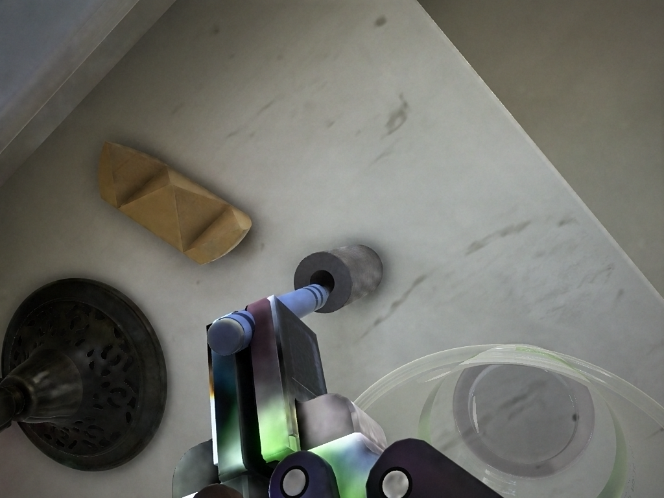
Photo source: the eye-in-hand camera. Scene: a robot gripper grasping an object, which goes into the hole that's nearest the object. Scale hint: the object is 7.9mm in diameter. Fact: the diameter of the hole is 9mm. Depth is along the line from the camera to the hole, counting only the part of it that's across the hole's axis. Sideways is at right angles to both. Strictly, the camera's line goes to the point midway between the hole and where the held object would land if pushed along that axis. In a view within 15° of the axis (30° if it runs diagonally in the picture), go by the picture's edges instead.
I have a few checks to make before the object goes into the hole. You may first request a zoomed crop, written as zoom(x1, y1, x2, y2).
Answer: zoom(270, 230, 380, 340)
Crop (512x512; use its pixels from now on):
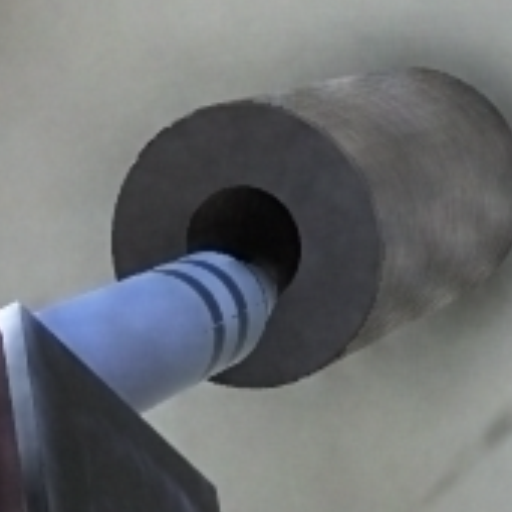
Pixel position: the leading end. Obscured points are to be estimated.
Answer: (255, 290)
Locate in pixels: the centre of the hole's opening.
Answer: (243, 246)
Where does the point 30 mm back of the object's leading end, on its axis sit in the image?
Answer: (133, 345)
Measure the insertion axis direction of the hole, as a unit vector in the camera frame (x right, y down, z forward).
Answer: [0.31, -0.06, 0.95]
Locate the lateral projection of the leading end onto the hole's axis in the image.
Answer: (211, 257)
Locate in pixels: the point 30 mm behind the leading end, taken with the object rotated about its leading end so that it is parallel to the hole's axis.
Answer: (101, 353)
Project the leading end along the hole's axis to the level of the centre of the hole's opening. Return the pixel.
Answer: (285, 277)
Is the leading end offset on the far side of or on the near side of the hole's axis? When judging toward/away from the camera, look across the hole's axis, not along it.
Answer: near side
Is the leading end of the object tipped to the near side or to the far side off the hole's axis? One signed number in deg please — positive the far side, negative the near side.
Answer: 4.1
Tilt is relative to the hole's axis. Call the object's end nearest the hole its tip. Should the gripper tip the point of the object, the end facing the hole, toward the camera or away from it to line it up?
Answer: Toward the camera
